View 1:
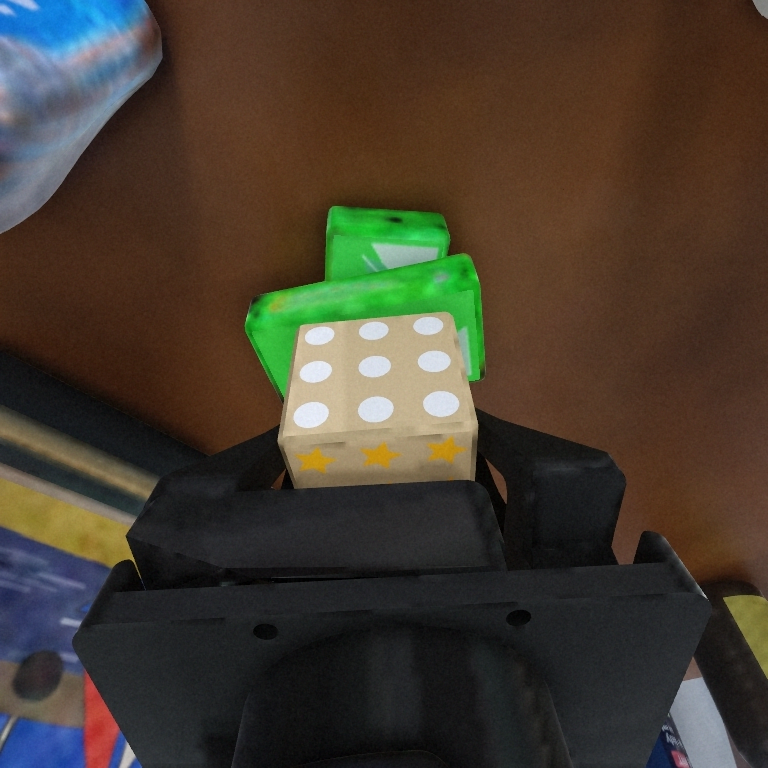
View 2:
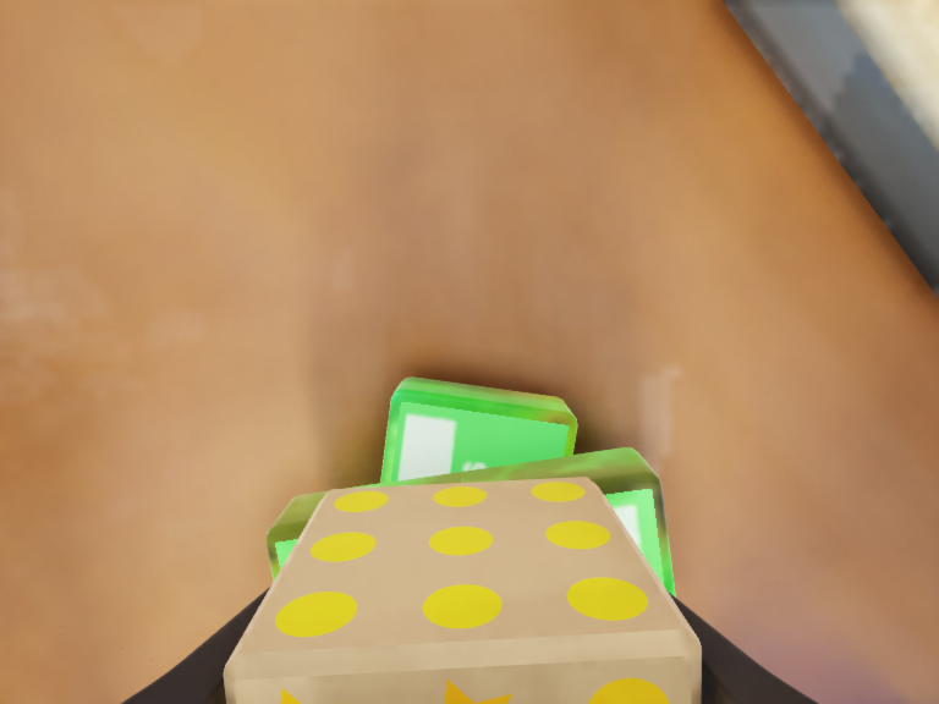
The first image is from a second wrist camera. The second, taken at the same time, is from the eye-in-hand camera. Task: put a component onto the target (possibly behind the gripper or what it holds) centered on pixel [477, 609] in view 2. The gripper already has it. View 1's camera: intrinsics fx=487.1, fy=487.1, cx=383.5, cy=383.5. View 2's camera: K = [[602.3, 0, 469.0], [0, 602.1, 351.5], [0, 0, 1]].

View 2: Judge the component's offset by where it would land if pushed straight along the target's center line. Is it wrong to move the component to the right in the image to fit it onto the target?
No
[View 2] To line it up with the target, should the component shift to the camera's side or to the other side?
the other side
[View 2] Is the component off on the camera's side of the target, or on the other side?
the camera's side
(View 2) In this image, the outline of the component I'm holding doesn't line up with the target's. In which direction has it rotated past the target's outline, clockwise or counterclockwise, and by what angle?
Clockwise, 6°.
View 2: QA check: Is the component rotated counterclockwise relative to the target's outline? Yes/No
No
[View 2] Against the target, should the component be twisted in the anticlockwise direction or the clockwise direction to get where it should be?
anticlockwise
